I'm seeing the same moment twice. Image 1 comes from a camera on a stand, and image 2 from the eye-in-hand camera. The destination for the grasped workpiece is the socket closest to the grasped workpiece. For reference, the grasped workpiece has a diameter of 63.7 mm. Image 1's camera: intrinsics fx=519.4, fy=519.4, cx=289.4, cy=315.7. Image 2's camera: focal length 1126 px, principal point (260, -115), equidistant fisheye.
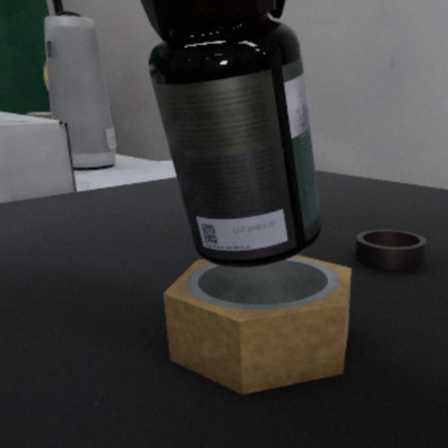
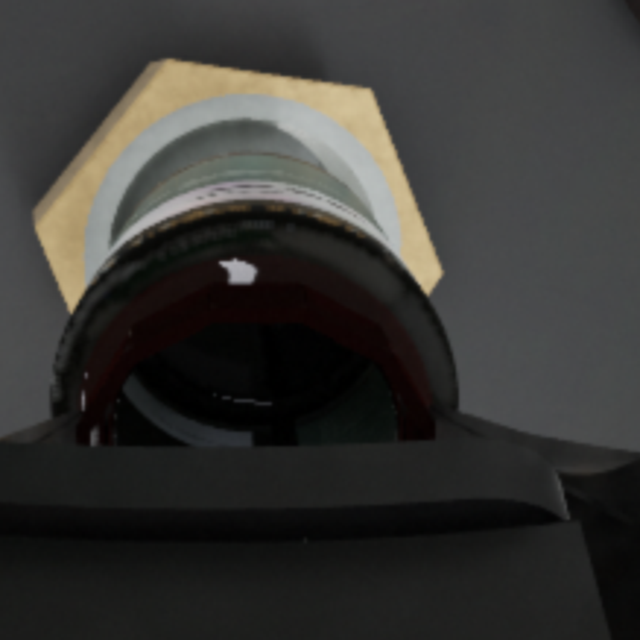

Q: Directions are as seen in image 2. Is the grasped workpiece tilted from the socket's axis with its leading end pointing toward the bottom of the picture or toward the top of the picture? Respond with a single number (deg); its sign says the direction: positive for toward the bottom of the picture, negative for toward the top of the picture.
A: -4
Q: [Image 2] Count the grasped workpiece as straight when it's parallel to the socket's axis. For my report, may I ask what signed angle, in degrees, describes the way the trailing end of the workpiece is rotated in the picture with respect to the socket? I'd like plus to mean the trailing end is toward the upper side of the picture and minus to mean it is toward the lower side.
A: -4°
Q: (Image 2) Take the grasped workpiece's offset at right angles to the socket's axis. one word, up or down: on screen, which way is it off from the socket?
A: down
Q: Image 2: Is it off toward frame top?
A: No
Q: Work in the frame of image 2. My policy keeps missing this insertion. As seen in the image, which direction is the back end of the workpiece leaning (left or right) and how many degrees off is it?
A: Left, 11 degrees
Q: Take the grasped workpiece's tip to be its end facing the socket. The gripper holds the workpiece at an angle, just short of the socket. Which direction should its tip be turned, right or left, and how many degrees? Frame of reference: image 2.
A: Left, 11 degrees
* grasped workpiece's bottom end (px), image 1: (259, 241)
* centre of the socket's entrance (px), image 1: (263, 279)
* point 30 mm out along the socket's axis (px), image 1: (261, 223)
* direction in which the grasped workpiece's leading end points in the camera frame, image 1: [0.14, 0.83, 0.54]
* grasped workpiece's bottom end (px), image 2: (251, 285)
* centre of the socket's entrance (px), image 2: (246, 255)
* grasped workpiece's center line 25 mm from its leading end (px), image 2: (252, 313)
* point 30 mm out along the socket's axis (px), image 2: (273, 274)
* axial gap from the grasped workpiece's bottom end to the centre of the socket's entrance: 22.2 mm
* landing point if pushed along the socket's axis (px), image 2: (233, 271)
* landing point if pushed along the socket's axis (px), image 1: (260, 282)
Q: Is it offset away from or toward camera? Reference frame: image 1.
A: Toward
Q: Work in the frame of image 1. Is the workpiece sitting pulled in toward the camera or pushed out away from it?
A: Pulled in toward the camera, 4.9 mm.
